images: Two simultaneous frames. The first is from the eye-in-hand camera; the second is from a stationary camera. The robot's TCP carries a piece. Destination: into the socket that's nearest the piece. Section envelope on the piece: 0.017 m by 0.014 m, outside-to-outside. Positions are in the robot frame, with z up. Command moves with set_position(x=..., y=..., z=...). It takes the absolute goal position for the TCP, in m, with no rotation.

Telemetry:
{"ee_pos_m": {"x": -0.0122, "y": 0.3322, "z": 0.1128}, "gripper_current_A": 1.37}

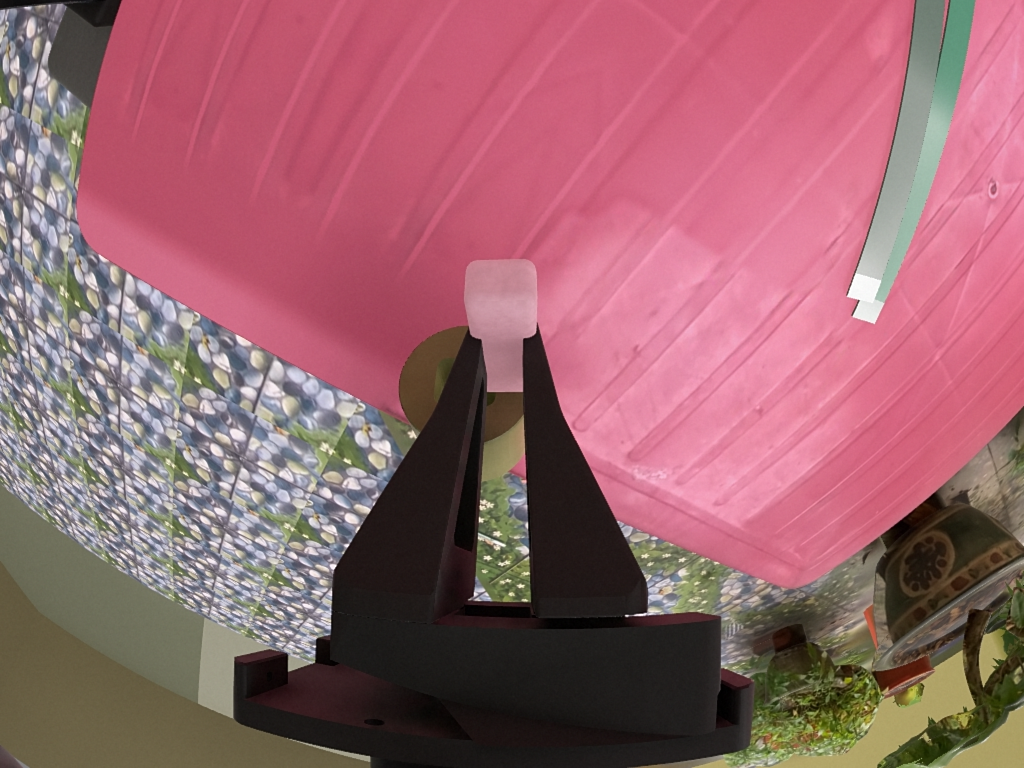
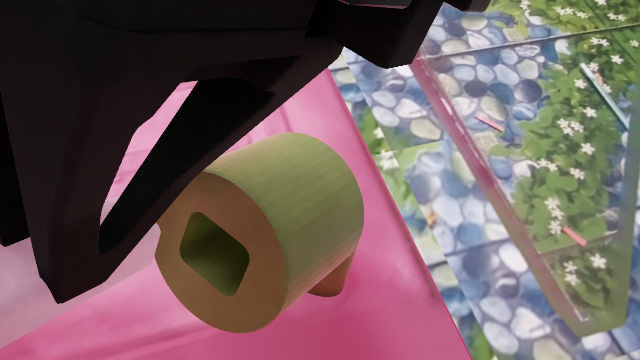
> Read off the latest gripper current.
1.37 A

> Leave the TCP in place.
set_position(x=-0.0122, y=0.3322, z=0.1128)
